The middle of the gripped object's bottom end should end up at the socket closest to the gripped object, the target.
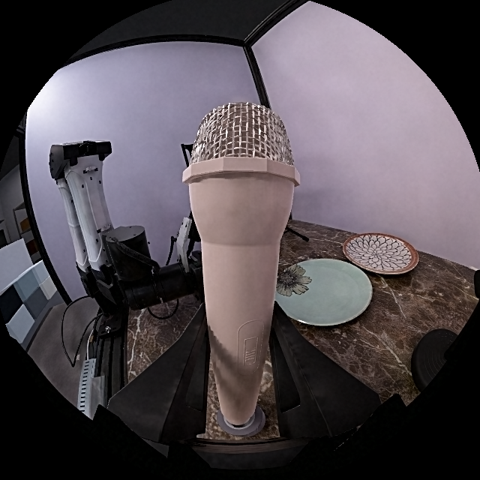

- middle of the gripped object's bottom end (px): (237, 415)
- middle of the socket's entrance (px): (239, 416)
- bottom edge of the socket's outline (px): (239, 427)
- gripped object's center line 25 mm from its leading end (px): (237, 406)
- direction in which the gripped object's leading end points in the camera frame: [-0.01, 0.99, 0.16]
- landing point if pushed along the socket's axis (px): (239, 416)

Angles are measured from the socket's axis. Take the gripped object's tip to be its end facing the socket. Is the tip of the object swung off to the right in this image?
No.

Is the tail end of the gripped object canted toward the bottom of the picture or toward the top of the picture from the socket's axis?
up
